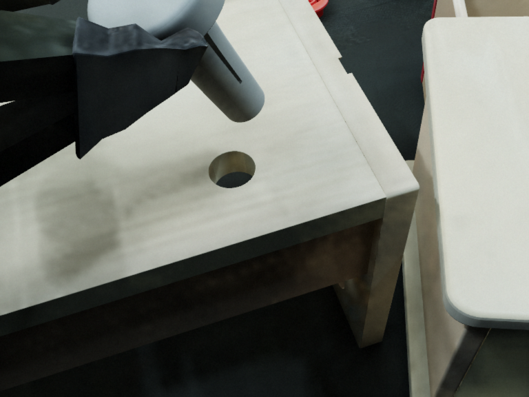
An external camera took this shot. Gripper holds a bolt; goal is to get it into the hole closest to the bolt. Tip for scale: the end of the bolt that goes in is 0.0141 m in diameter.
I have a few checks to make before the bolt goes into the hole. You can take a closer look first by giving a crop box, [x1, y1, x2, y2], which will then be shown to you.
[50, 0, 350, 300]
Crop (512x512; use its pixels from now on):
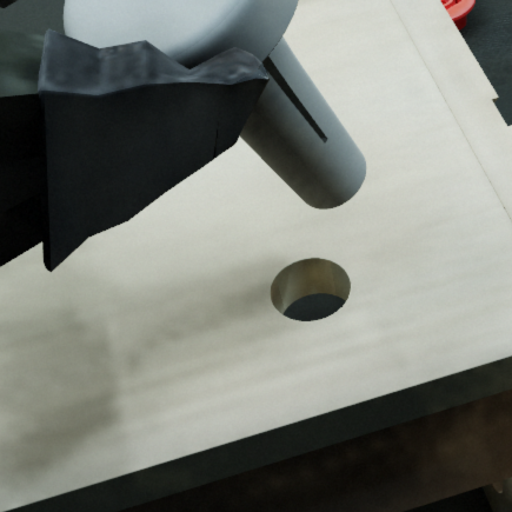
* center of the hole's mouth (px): (310, 288)
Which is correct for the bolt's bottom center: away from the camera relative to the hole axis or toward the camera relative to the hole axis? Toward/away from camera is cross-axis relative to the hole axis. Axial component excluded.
away
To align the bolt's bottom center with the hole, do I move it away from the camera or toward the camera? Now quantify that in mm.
toward, 2.6 mm
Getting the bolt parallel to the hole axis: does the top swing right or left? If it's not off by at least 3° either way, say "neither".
right
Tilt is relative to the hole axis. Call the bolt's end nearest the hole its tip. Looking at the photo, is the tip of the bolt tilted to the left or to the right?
To the right.
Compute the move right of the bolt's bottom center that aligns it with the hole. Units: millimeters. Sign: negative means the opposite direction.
-8.2
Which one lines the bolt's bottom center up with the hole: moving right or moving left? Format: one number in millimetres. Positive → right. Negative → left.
-8.2
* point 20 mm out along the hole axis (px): (295, 221)
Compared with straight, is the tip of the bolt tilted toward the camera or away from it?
The tip is tilted 9° away from the camera.
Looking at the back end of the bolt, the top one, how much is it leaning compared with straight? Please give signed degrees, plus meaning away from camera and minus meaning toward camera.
-9°
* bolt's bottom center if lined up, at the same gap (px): (290, 194)
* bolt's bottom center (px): (332, 177)
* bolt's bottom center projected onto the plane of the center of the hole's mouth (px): (348, 272)
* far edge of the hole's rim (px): (305, 258)
